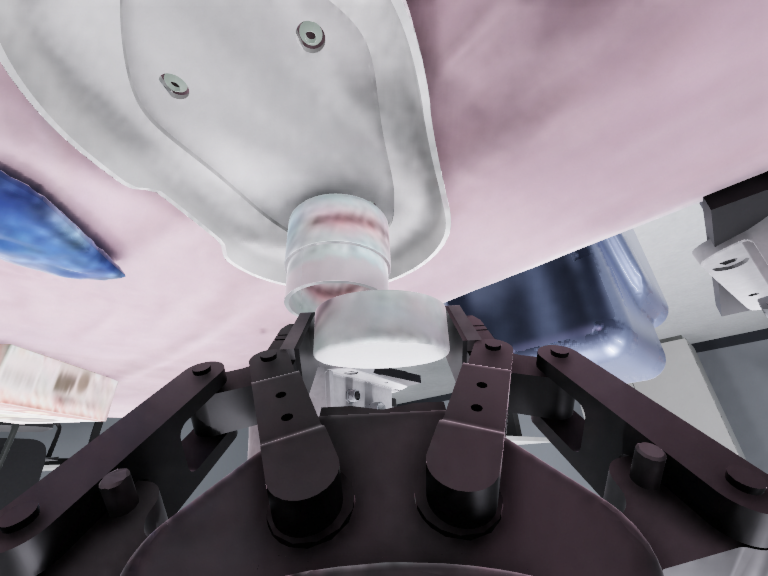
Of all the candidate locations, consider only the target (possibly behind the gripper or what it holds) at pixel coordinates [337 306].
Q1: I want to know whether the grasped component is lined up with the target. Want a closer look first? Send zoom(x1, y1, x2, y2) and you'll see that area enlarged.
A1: zoom(280, 180, 580, 480)
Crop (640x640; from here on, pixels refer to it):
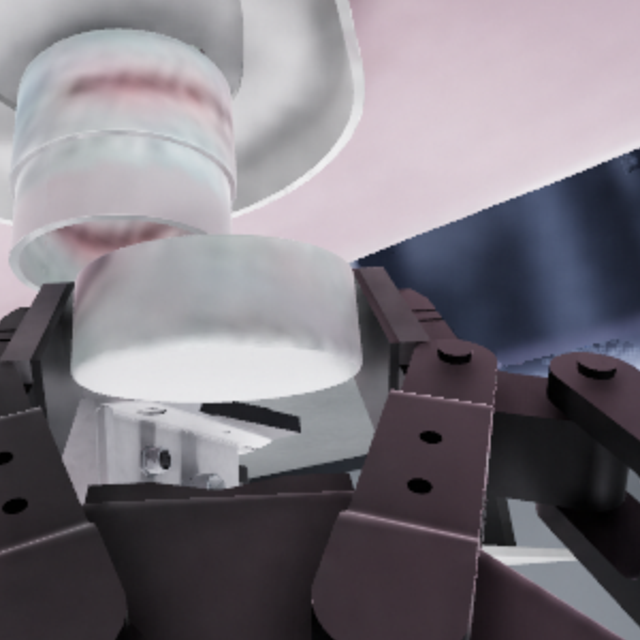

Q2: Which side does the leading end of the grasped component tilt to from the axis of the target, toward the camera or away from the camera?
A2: Toward

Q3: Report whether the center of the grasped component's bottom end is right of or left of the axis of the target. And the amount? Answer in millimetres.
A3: Right, 19 mm

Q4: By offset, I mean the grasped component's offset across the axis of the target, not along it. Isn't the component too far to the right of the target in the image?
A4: Yes
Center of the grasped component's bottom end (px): (214,284)
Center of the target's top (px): (123,268)
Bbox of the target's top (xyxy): [10, 216, 233, 308]
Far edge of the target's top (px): (129,309)
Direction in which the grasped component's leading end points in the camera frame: [-0.03, -0.92, 0.38]
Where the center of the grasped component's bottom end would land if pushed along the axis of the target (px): (213,265)
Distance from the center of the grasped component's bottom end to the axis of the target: 19 mm
